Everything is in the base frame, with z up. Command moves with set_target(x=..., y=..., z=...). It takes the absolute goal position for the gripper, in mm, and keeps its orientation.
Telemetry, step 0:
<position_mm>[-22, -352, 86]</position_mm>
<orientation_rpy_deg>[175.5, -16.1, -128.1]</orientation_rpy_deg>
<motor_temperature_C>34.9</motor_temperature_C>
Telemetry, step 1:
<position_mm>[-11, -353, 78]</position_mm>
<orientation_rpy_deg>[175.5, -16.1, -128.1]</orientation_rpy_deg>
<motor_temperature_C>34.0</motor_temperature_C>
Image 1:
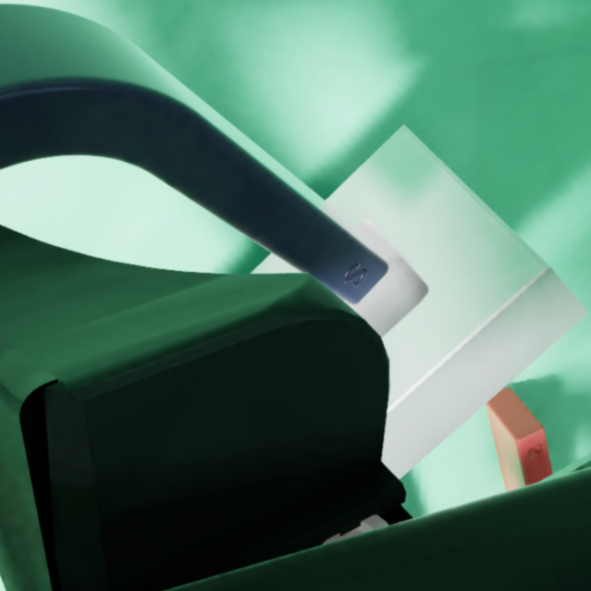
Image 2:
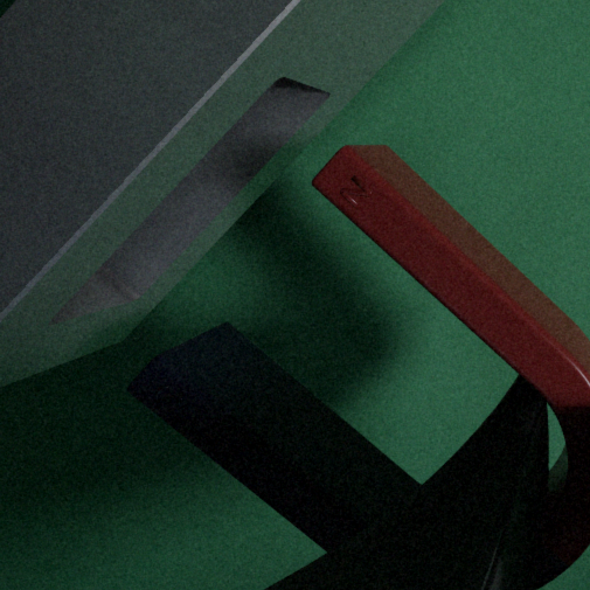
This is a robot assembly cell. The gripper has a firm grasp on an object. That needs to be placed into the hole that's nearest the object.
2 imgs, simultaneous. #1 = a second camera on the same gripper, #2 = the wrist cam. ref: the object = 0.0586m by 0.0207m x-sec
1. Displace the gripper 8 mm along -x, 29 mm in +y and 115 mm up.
set_target(x=-19, y=-324, z=193)
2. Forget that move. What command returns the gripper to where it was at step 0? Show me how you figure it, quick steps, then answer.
Now at [-11, -353, 78]
Move by [-11, 1, 8]
x: -11 - 11 = -22
y: -353 + 1 = -352
z: 78 + 8 = 86
Final answer: set_target(x=-22, y=-352, z=86)
